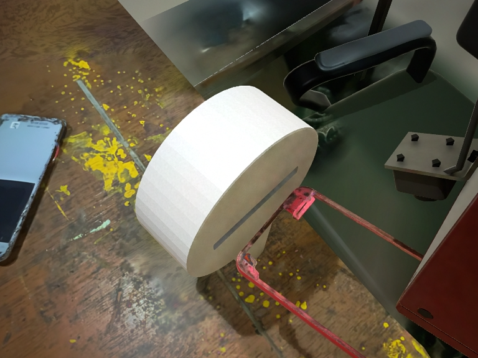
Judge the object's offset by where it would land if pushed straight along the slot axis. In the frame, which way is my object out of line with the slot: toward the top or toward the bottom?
bottom

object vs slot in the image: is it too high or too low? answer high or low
low

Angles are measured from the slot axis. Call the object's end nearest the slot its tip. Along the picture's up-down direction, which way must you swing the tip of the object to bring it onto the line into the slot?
Upward
